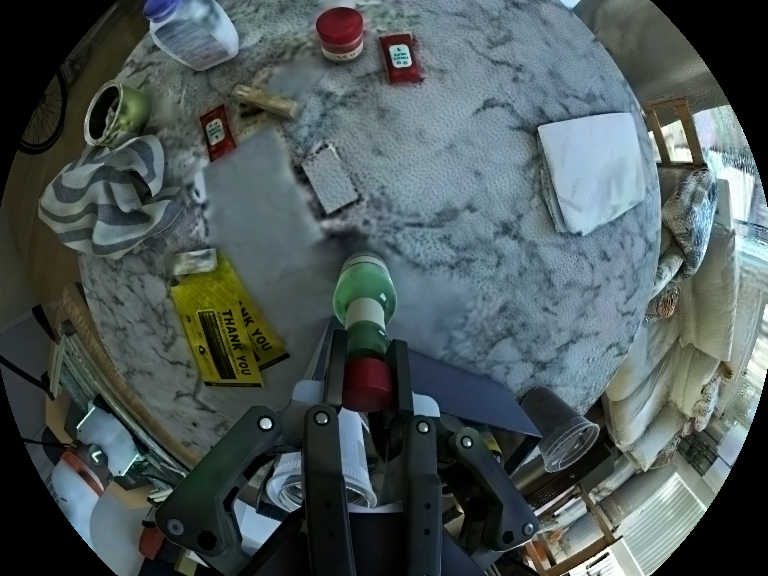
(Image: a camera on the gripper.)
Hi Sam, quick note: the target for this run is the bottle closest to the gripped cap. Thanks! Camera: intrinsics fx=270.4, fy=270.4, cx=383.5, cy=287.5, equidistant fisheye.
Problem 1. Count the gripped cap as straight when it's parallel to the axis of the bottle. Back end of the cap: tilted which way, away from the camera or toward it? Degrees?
Away from the camera, 19°

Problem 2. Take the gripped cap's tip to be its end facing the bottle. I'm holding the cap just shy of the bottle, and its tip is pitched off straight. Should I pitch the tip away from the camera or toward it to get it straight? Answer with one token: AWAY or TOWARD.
AWAY
